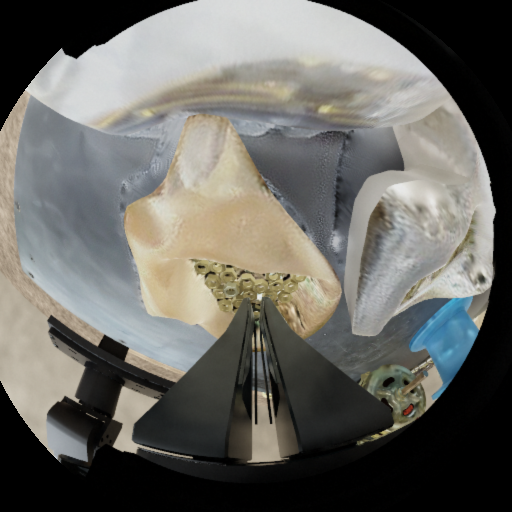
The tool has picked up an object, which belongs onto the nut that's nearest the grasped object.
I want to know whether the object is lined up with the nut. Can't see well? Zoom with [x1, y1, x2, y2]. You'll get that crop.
[220, 250, 320, 350]
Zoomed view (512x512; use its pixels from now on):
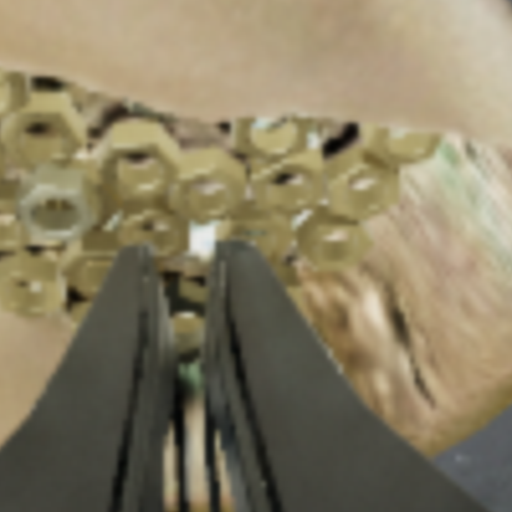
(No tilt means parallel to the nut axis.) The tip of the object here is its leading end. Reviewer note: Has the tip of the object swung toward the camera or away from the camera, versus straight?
The tip has swung 18° away from the camera.
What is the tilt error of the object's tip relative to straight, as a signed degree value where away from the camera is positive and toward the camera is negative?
+18°
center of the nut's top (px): [155, 238]
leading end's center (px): [182, 313]
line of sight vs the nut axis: 46°
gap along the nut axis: 11 mm
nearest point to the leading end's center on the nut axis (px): [157, 312]
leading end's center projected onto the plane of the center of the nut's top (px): [179, 239]
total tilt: 18°
